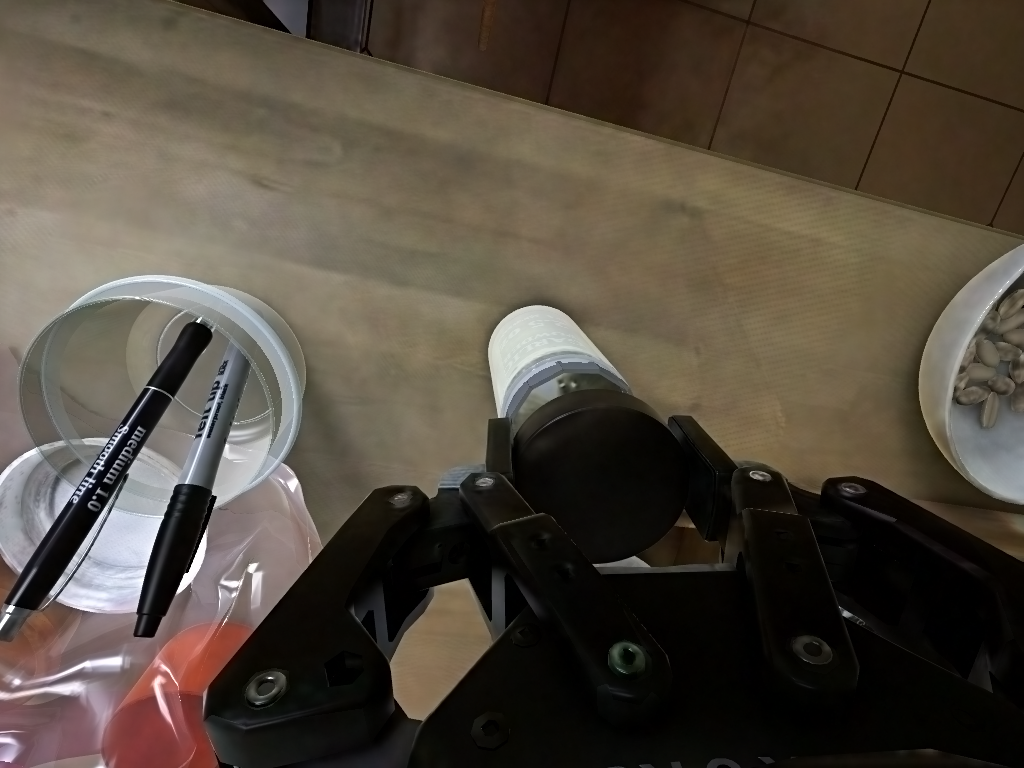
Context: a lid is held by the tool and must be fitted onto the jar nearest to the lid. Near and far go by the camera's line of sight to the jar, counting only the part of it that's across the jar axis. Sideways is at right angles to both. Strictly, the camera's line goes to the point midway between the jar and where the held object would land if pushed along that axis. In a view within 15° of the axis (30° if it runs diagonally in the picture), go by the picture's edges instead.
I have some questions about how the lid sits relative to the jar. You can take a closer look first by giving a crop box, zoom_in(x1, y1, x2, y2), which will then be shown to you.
zoom_in(390, 220, 720, 550)
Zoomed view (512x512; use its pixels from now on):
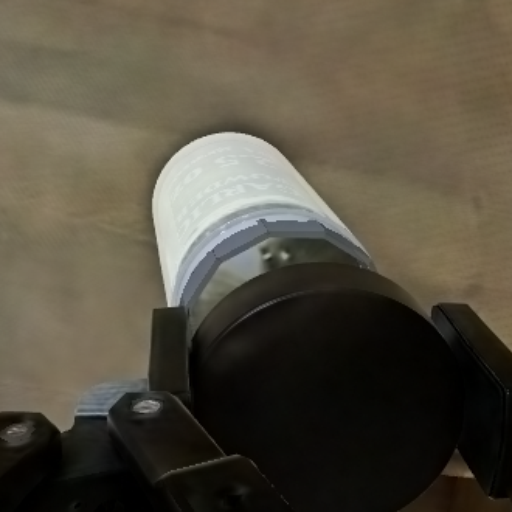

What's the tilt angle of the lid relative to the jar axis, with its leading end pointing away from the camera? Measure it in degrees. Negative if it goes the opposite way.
-0.2

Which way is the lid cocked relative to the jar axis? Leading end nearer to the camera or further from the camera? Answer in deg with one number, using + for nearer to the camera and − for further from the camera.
+0.2

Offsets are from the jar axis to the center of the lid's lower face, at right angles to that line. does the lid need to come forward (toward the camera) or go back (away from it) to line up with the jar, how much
forward, 4 mm

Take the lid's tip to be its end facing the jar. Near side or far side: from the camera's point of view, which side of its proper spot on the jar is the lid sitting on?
Far side

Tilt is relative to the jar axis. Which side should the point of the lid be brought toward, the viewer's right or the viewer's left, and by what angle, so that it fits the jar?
The viewer's left, 4.2°
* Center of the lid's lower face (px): x=313, y=383
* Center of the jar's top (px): x=289, y=333
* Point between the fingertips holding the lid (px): x=302, y=344
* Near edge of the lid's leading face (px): x=253, y=274
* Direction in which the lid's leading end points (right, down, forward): [-0.04, -0.34, 0.94]
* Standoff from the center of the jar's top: 16 mm
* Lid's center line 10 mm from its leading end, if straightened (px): x=327, y=407
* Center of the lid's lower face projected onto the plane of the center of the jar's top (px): x=295, y=350
